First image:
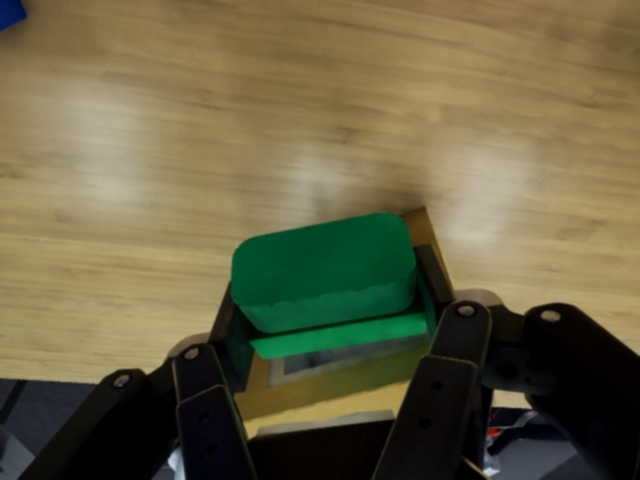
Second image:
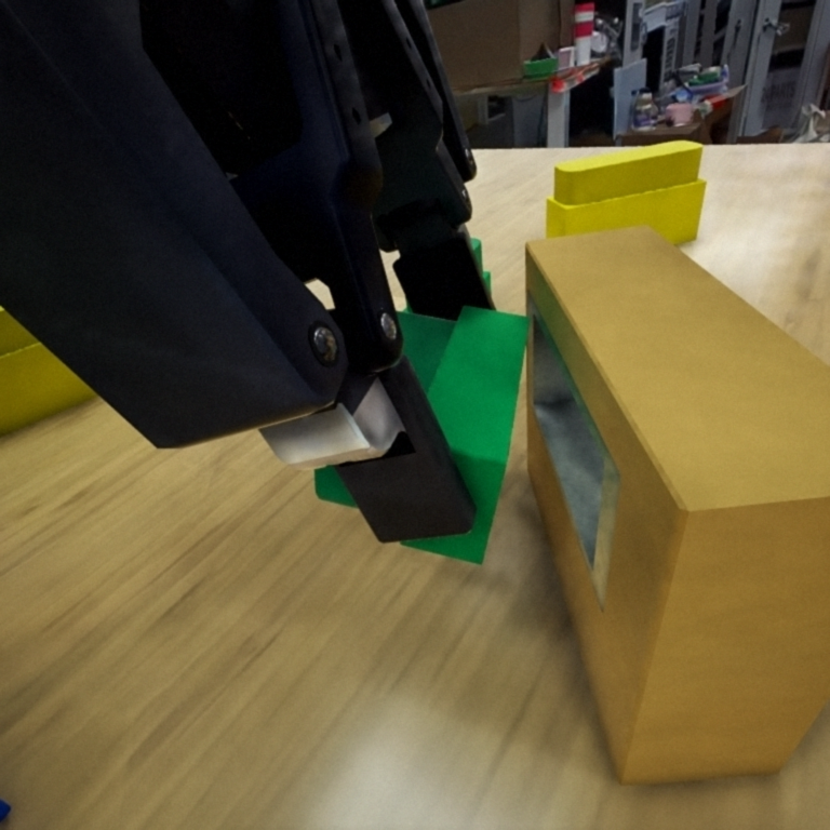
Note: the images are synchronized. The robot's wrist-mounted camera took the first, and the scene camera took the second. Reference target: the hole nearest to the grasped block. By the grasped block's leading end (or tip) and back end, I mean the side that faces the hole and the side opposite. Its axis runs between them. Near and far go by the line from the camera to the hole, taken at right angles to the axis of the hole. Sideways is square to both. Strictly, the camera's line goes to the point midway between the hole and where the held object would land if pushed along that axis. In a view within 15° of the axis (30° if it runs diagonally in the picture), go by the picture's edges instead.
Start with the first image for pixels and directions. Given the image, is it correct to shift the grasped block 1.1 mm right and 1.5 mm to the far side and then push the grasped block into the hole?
No. Swing the grasped block's back end 8° left and 18° to the far side, pivoting on its leading end. Then make that move, and push it straight in.
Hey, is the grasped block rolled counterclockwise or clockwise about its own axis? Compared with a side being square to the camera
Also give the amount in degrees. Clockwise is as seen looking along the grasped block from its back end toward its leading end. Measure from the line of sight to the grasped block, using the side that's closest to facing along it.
Clockwise, 12°
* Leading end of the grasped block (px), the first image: (337,309)
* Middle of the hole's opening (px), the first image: (350,322)
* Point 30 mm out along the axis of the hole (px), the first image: (318,280)
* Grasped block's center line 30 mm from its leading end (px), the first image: (324,272)
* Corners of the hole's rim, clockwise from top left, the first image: (286,313), (416,270), (432,333), (283,375)
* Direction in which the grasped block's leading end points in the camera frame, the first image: [0.19, 0.57, 0.80]
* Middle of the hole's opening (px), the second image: (559,425)
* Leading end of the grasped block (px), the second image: (508,426)
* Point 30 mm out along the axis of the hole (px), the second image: (440,439)
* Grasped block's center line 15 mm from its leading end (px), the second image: (449,414)
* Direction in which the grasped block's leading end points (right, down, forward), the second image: [0.97, 0.20, -0.15]
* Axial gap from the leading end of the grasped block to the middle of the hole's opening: 12.6 mm
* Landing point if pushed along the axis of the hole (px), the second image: (559,420)
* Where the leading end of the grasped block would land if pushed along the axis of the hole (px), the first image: (350,326)
